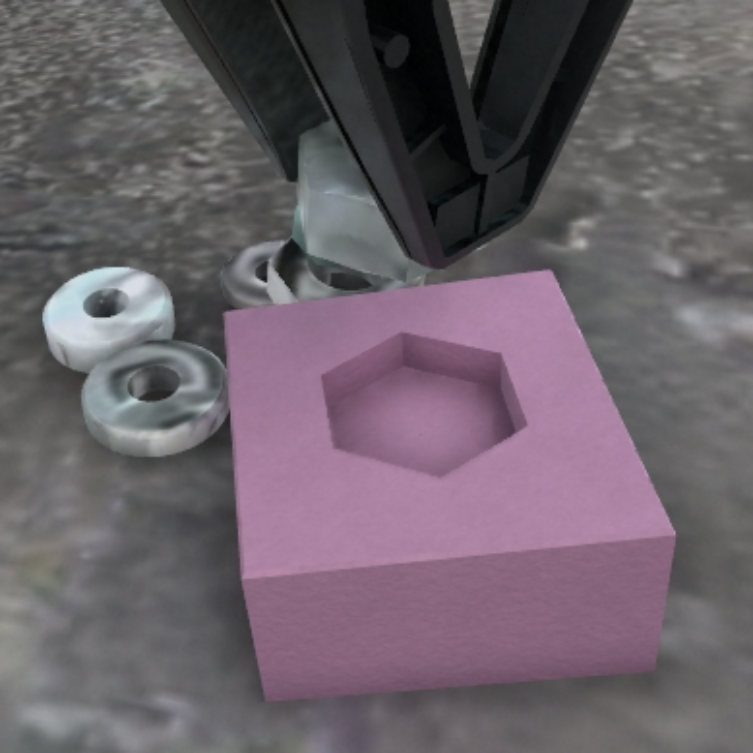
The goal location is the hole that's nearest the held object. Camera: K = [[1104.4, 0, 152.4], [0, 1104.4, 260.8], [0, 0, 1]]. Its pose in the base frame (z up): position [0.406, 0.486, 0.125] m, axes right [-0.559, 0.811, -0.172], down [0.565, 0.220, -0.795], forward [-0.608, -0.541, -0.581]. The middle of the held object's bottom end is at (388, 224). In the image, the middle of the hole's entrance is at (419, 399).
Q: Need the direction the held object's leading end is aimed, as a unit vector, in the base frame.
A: [0.03, -0.11, -0.99]

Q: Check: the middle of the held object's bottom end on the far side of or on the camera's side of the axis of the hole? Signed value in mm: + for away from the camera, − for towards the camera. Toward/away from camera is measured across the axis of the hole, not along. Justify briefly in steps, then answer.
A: Leading end at (388, 224), hole at (419, 399)
Gap along the axis ≈ 23.7 mm
Pushed straight in, it lands at (397, 382)
Its miss has a component of 17.3 px away from the camera
Scale that way ≈ 5.75 px/mm
Offset = 17.3 / 5.75 = 3.0 mm
Answer: 3.0

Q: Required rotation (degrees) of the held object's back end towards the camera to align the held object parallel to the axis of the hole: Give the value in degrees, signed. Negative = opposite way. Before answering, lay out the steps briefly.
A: Leading end at (388, 224)
10 mm back along its center line: (394, 147)
If it were straight, that would be at (383, 147)
The difference has a component of 1.1 px towards the camera
At about 5.01 px/mm, that's 1.1 / 5.01 = 0.2 mm
Its back end leans asin(0.2 / 10) = 1° that way, so its leading end points away from the camera
Answer: -1

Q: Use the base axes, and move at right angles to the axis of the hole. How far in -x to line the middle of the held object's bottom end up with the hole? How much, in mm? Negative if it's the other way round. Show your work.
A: Move right ≈ 2.5 mm, along [-0.44, 0.90, 0.00]
Move away from the camera ≈ -3.0 mm, along [-0.90, -0.44, 0.00]
x: 2.5 × -0.44 + -3.0 × -0.9 = 1.6 mm
Answer: -1.6

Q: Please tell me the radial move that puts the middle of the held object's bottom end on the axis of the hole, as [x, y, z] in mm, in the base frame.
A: [1.6, 3.5, 0.0]

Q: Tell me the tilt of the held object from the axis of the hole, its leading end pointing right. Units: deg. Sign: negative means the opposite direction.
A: -7

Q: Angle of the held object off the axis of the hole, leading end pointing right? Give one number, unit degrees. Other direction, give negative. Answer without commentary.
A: -7
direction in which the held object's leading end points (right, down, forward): [0.06, 0.78, 0.62]
